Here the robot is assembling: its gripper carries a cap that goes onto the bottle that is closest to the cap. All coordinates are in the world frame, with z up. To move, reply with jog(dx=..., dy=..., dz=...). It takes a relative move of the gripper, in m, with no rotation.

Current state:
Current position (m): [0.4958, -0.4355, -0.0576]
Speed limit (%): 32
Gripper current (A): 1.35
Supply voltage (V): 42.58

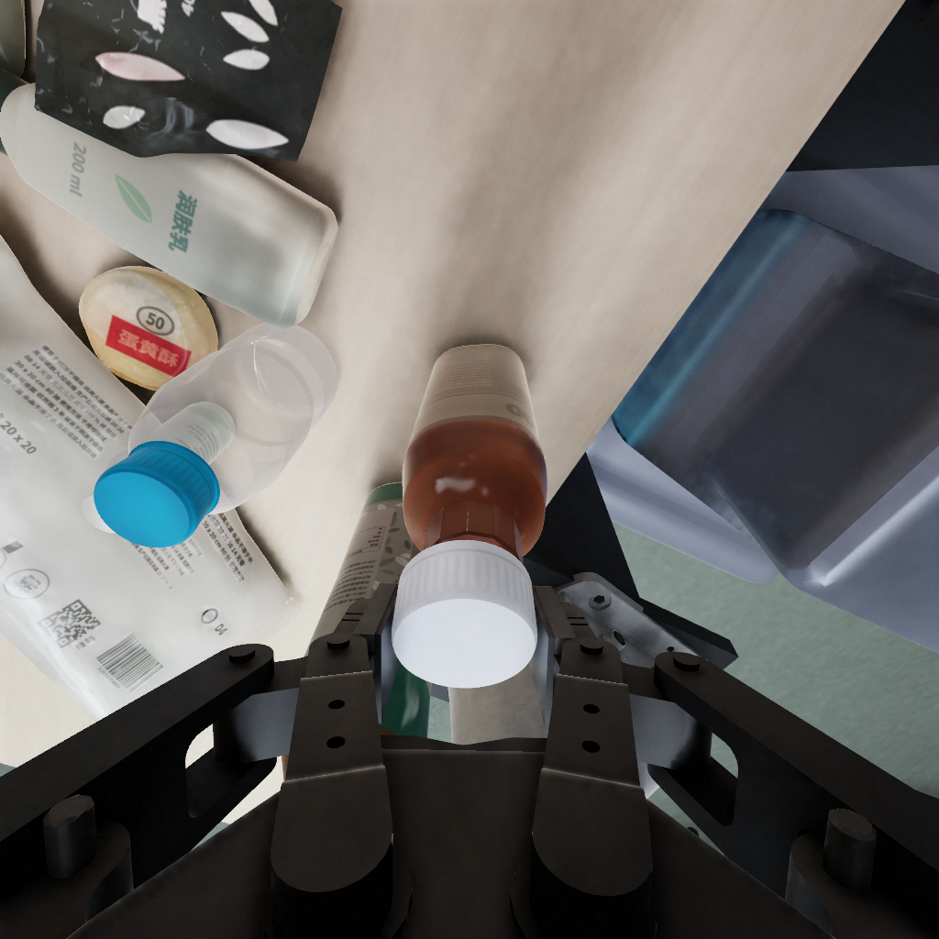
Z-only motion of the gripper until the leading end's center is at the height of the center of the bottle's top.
jog(dx=0.0000, dy=0.0000, dz=-0.0103)
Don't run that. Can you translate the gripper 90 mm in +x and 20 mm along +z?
jog(dx=0.0900, dy=0.0000, dz=0.0200)
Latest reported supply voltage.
42.58 V
